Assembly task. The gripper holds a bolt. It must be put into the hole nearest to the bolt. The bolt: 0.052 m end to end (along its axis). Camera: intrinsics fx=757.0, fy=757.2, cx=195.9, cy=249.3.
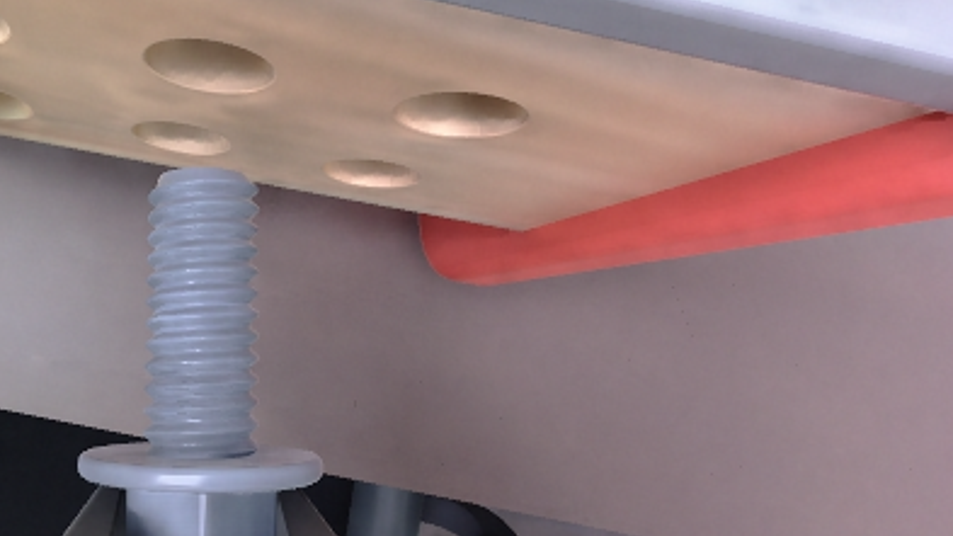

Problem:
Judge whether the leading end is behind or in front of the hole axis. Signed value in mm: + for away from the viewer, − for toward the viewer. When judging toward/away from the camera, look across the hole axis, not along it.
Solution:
+11.7
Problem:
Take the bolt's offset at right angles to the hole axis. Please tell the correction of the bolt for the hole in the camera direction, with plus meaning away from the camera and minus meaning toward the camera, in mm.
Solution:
-11.7 mm
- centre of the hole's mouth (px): (208, 67)
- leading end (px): (207, 178)
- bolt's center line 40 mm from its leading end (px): (203, 464)
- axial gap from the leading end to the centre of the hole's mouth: 11.9 mm
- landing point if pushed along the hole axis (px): (219, 100)
